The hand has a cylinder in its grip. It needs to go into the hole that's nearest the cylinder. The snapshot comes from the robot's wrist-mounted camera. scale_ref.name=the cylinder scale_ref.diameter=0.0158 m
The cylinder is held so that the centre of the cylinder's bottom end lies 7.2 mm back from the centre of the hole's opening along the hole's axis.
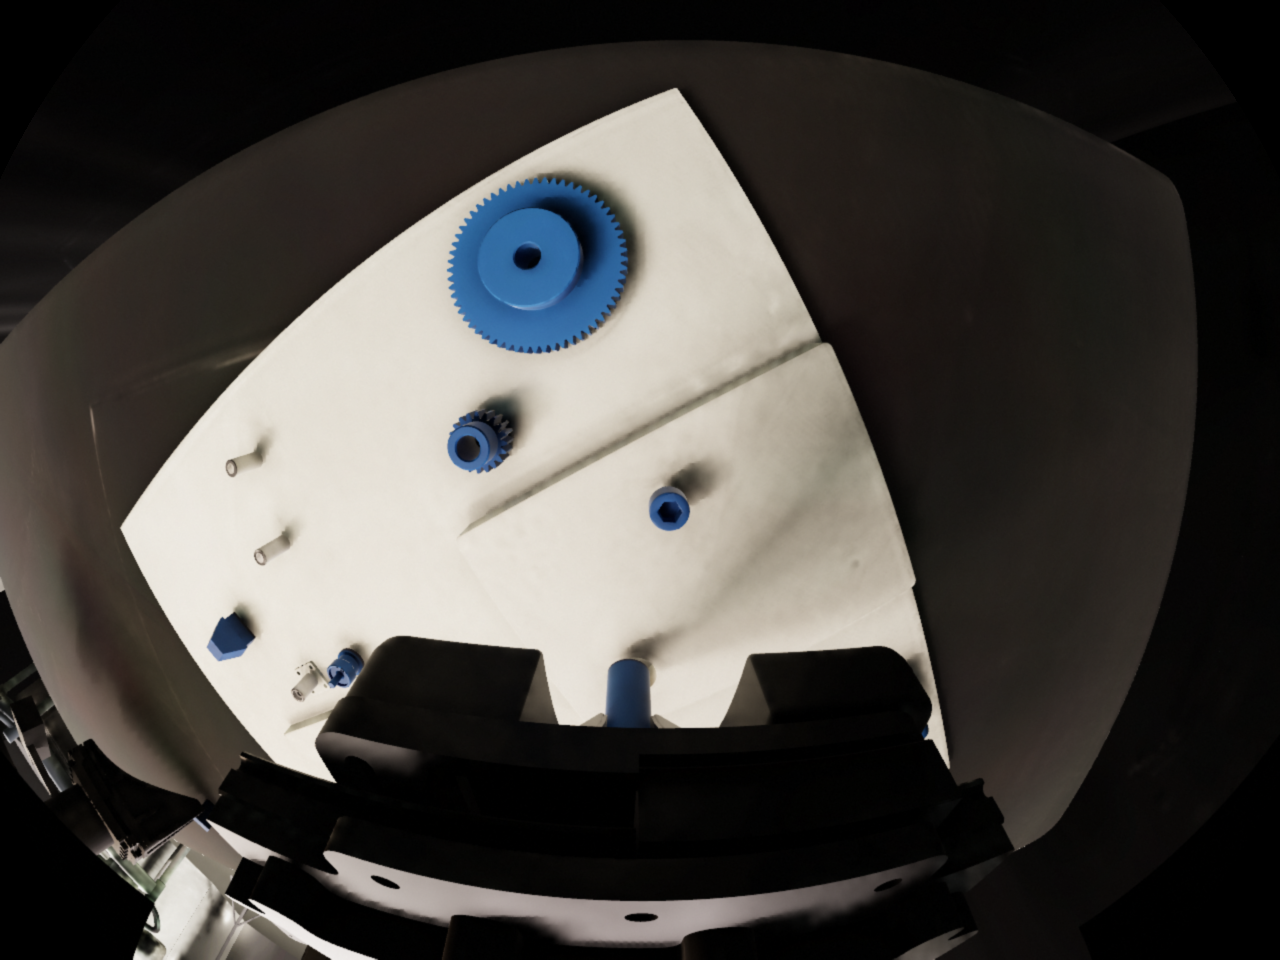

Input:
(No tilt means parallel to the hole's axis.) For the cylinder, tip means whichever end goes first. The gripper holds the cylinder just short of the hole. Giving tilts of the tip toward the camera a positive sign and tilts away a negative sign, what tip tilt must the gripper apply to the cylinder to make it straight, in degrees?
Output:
-6.7°
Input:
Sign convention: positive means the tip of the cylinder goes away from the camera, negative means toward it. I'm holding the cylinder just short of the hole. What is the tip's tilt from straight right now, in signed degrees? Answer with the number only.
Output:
-6.7
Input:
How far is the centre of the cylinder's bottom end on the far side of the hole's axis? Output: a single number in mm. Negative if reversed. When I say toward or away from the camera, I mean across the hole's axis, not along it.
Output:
-6.4
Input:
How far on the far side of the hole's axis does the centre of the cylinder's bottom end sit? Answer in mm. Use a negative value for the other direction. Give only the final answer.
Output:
-6.4
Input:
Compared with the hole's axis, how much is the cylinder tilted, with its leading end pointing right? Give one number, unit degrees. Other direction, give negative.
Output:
0.3
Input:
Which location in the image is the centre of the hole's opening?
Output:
[634, 675]
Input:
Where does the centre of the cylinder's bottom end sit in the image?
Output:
[628, 673]
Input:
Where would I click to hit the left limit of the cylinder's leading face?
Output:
[607, 673]
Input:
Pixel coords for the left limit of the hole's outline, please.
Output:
[612, 675]
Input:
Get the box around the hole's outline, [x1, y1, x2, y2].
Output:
[613, 658, 656, 691]
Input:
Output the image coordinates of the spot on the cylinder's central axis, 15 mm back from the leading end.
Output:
[628, 701]
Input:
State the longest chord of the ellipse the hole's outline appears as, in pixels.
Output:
44
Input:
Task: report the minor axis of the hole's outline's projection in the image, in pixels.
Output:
34
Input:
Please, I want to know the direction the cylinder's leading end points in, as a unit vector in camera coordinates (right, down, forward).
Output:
[-0.01, -0.35, 0.94]
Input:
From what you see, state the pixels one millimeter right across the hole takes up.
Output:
2.5
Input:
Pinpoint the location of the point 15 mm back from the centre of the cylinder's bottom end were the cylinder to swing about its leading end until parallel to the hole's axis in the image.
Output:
[628, 697]
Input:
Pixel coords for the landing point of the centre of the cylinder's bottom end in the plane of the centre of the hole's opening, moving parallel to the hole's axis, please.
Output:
[628, 662]
